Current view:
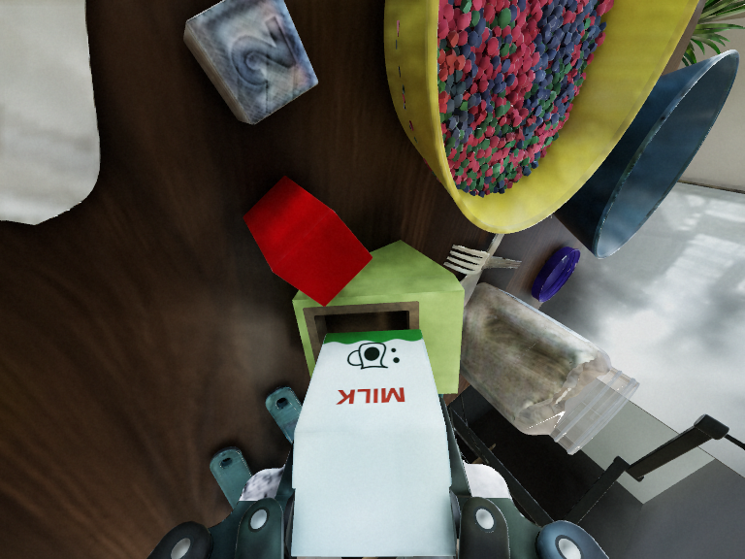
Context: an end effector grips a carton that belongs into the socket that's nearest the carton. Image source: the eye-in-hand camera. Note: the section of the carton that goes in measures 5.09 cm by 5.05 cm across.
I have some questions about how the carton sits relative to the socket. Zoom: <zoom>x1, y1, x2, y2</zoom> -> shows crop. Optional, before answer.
<zoom>160, 219, 500, 559</zoom>
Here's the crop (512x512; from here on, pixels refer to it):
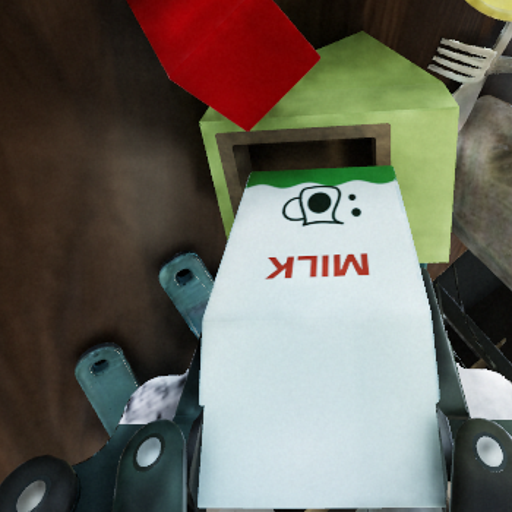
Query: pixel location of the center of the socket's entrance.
(309, 199)
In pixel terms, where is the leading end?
(326, 222)
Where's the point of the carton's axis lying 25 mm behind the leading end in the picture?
(324, 280)
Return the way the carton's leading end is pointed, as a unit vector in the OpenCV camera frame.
[0.03, -0.43, 0.90]
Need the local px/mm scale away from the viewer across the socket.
2.0
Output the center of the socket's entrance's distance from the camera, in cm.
15.9 cm
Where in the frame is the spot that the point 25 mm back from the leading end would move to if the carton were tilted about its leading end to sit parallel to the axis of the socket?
(324, 279)
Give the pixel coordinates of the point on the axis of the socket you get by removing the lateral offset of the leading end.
(308, 217)
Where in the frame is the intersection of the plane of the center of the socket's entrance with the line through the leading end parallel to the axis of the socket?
(326, 204)
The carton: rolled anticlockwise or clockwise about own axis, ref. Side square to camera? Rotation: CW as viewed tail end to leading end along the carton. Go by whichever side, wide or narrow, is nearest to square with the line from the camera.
anticlockwise
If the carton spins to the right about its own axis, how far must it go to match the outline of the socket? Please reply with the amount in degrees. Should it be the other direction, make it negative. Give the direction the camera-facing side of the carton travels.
0
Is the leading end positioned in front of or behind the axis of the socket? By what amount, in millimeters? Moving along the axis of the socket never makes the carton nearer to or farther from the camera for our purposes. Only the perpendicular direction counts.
behind, 2.1 mm
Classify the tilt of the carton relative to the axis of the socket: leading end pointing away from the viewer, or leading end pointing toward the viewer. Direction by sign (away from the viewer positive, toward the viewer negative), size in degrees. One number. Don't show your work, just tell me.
-1
